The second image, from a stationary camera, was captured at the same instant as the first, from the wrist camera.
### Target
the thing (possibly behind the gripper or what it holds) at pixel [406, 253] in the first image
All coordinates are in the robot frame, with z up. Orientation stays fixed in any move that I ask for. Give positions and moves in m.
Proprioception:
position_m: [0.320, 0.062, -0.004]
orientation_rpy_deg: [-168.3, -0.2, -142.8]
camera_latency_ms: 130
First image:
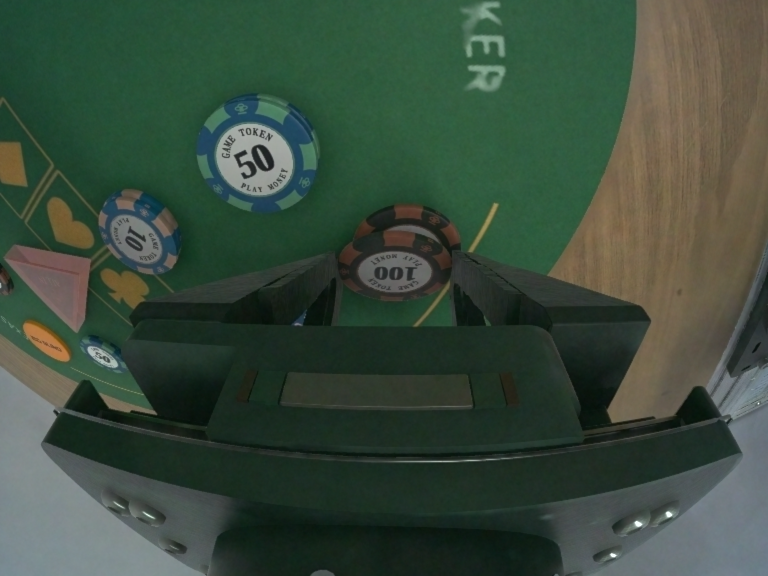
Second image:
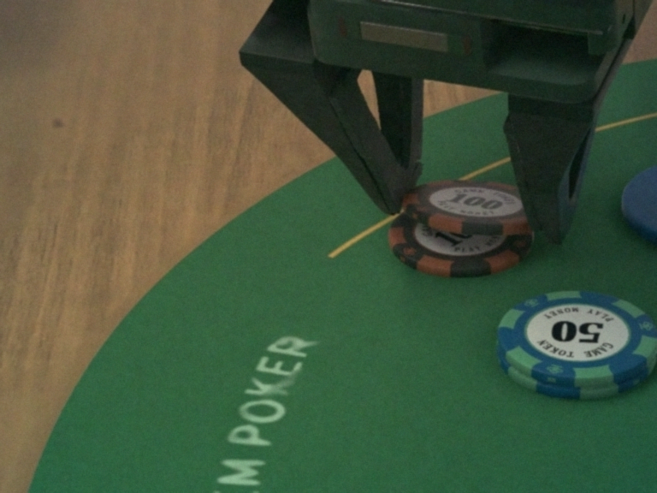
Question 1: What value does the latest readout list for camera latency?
130 ms

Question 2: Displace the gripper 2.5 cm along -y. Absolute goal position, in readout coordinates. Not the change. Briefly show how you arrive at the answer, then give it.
Now at [0.320, 0.062, -0.004]
Move by [0.000, -0.025, 0.000]
x: 0.320 + 0.000 = 0.320
y: 0.062 - 0.025 = 0.037
z: -0.004 + 0.000 = -0.004
Answer: [0.320, 0.037, -0.004]
